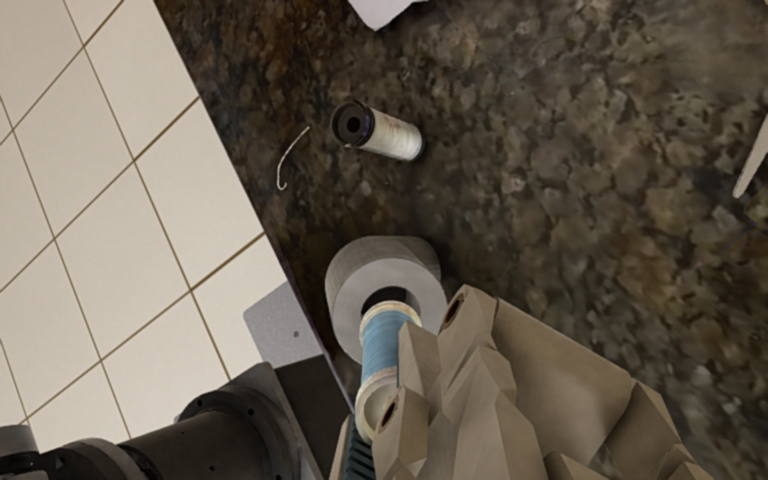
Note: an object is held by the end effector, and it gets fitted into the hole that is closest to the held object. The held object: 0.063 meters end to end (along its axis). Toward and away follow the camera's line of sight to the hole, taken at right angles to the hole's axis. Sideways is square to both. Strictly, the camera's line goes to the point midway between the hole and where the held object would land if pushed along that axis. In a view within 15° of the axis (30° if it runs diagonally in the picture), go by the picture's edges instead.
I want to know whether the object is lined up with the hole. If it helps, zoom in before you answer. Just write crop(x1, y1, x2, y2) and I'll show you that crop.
crop(310, 250, 490, 430)
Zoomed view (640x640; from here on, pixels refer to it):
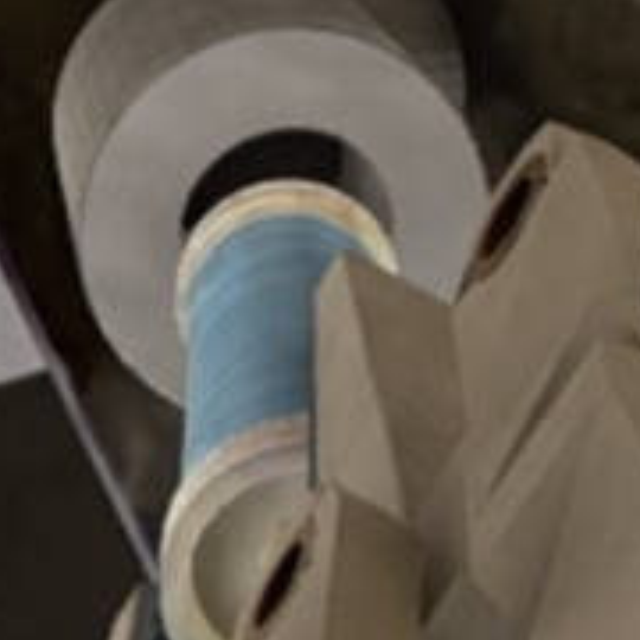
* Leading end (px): x=286, y=281
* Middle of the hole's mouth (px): x=287, y=230
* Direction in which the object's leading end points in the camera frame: [-0.02, -0.18, 0.98]
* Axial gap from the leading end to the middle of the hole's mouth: 29.1 mm
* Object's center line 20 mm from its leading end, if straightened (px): x=324, y=358
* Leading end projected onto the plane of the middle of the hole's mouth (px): x=242, y=193
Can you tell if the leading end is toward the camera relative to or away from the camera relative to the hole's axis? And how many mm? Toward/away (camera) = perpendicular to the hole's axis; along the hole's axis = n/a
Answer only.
Toward, 6.1 mm
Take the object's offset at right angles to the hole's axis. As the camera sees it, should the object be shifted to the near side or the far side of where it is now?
the far side
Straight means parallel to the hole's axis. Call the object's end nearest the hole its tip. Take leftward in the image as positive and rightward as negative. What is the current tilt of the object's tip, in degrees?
-7°
